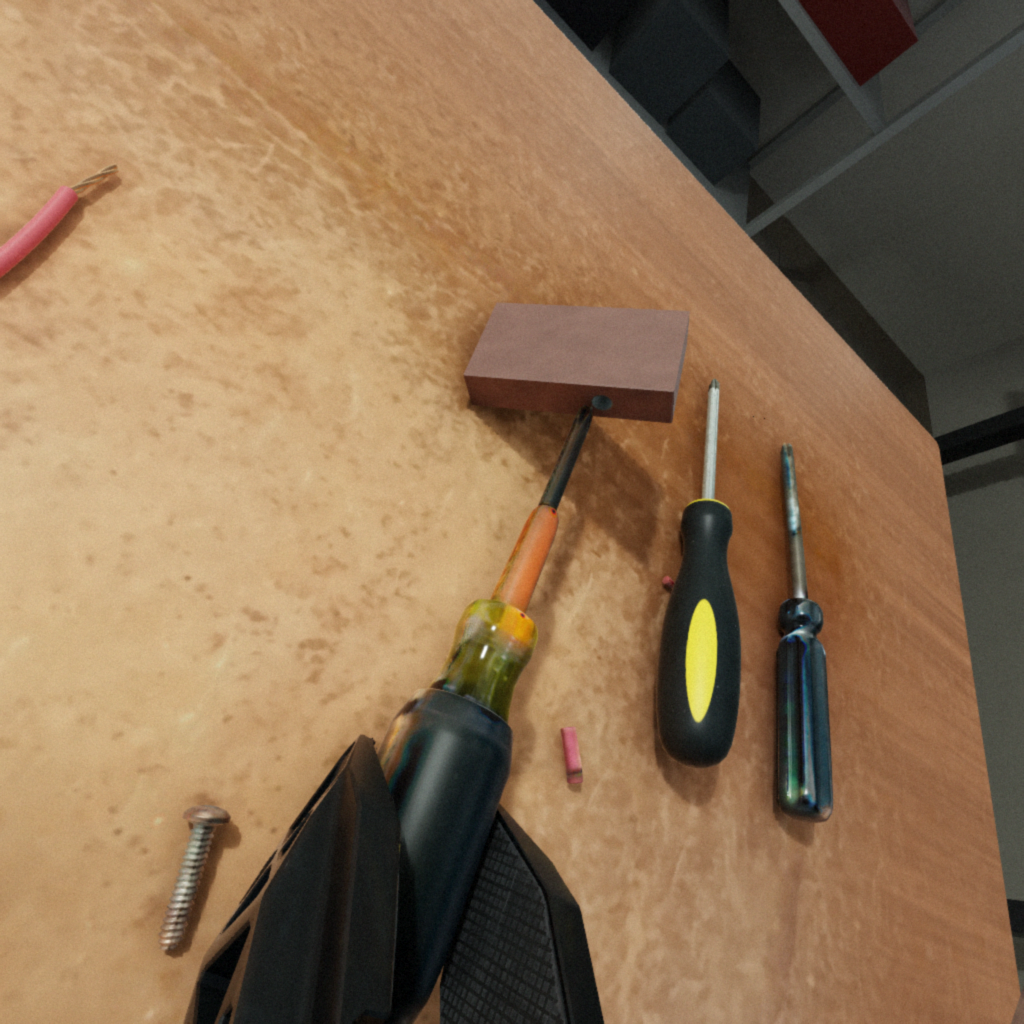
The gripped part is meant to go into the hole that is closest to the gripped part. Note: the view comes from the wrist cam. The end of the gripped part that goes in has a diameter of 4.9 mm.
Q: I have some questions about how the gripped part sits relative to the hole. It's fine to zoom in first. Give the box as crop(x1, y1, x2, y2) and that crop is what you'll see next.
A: crop(500, 360, 640, 500)
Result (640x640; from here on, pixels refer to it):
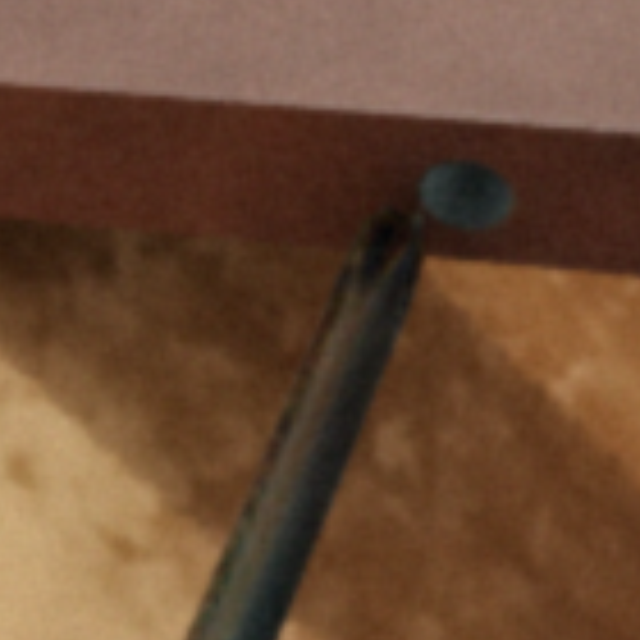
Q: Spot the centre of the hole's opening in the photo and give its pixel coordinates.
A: (465,196)
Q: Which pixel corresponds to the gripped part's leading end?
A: (403,220)
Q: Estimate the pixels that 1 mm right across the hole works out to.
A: 16.5
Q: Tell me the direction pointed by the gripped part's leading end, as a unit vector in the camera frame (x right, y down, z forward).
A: [0.35, -0.77, 0.53]
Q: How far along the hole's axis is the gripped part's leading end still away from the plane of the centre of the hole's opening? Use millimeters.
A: 1.0 mm
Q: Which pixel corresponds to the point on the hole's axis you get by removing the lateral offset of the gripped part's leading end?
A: (462,207)
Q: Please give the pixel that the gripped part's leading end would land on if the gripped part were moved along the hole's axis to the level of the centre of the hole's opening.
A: (407,209)
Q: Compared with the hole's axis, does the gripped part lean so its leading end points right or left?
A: Right
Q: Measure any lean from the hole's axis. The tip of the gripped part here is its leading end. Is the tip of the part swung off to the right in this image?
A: Yes.
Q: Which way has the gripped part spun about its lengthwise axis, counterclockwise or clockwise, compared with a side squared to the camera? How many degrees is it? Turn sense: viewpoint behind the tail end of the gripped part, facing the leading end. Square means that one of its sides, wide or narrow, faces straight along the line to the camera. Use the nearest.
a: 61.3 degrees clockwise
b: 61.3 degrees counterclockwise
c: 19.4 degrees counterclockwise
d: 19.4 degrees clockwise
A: c
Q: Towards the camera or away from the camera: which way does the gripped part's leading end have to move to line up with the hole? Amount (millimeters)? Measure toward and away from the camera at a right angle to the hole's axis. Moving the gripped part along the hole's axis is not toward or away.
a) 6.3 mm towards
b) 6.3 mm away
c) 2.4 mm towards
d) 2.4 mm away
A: c
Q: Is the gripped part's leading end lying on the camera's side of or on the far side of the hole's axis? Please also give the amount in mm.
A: 2.4 mm to the far side
